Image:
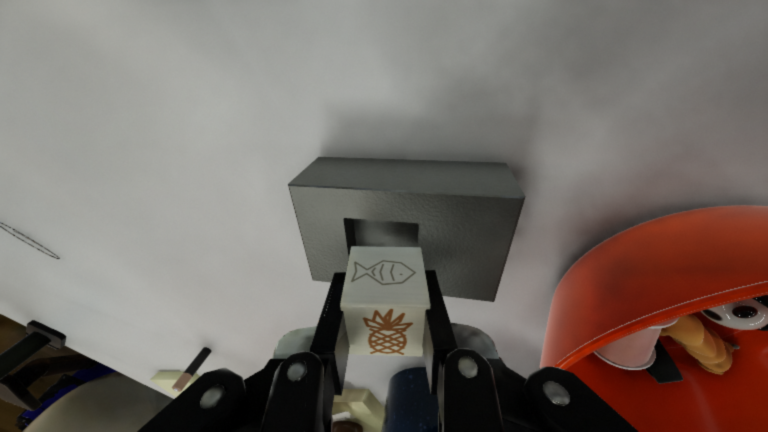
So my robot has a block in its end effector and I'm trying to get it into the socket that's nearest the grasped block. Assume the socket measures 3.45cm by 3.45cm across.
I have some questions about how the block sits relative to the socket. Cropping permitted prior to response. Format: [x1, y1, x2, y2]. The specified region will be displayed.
[290, 180, 490, 380]
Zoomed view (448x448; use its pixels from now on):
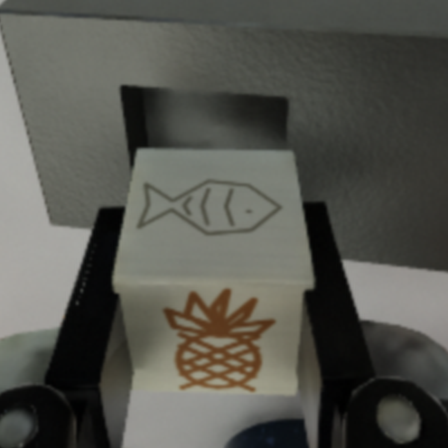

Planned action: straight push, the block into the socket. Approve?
Not yet. Tilt the block's rear end 9 deg left and 3 deg away from the camera, pivoting on its leading end. Roll it 2 deg counterclockwise, as seen from its rear end. Shift the block 4 mm left and 4 mm towards the camera. Then slide it straight in.

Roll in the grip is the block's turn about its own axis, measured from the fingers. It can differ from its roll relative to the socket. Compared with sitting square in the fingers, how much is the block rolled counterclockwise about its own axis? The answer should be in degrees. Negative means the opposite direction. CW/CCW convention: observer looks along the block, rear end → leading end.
-1

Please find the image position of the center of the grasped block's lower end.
[214, 205]

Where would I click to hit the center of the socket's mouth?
[204, 157]

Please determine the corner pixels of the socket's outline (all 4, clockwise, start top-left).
[118, 84], [288, 97], [282, 223], [136, 206]

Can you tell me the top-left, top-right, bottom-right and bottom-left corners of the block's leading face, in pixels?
[135, 146], [294, 148], [282, 256], [144, 254]

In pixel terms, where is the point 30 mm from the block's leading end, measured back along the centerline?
[212, 339]

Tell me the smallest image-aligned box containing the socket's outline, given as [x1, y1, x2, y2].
[118, 84, 288, 223]

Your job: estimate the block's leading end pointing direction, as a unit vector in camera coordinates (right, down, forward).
[0.01, -0.54, 0.84]

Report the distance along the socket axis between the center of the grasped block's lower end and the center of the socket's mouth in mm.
9 mm

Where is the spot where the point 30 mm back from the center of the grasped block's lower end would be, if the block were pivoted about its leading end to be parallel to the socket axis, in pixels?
[181, 337]

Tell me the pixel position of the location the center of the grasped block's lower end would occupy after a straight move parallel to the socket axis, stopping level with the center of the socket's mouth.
[221, 174]

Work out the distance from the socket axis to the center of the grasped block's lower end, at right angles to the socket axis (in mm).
6 mm
